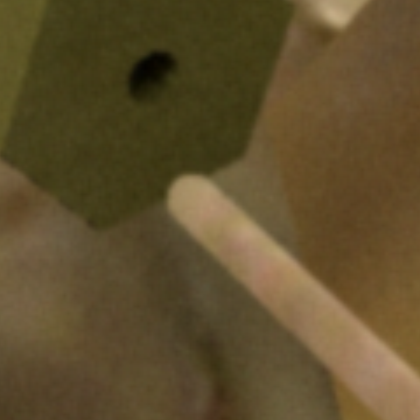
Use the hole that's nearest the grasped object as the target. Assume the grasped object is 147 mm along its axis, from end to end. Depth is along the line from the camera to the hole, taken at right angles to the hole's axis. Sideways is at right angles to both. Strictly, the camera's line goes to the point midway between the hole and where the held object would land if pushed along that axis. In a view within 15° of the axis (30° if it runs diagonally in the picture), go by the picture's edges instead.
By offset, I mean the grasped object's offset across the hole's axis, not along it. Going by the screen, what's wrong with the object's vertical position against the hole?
It's low
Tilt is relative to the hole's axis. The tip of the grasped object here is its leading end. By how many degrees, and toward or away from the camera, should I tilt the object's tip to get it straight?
5 degrees, away from the camera.
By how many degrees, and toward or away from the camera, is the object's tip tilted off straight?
5 degrees, toward the camera.
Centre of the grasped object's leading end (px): (178, 186)
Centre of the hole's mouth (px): (153, 77)
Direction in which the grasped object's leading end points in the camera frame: [-0.56, -0.40, 0.73]
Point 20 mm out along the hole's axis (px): (294, 201)
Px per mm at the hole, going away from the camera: 9.0
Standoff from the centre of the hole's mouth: 8.6 mm
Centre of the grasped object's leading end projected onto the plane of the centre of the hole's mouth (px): (123, 133)
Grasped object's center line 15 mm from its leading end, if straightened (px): (288, 290)
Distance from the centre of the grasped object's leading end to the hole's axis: 5.3 mm
